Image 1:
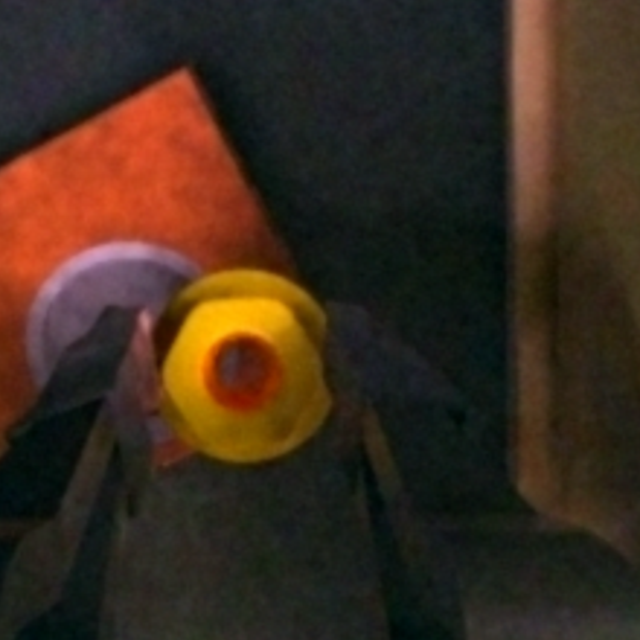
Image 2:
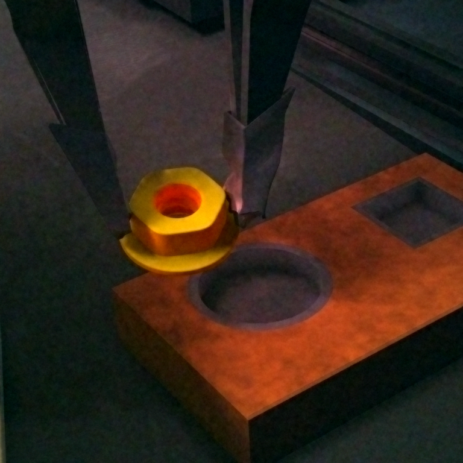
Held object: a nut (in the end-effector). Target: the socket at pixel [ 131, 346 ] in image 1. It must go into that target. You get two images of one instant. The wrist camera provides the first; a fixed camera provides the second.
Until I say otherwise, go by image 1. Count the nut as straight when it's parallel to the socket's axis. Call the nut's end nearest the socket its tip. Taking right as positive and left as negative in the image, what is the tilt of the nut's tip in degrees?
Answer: 3.4°
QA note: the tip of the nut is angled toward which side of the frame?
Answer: Right
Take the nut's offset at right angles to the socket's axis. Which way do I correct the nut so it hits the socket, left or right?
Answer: left
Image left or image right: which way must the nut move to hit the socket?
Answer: Image left
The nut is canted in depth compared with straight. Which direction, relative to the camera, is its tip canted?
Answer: Away from the camera
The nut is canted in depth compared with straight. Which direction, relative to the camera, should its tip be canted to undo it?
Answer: Toward the camera
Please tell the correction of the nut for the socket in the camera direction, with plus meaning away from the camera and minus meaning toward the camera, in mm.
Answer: +10 mm
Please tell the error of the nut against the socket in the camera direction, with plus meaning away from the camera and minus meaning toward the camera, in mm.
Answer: -10 mm
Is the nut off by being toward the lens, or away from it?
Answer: Toward the lens, 10 mm.
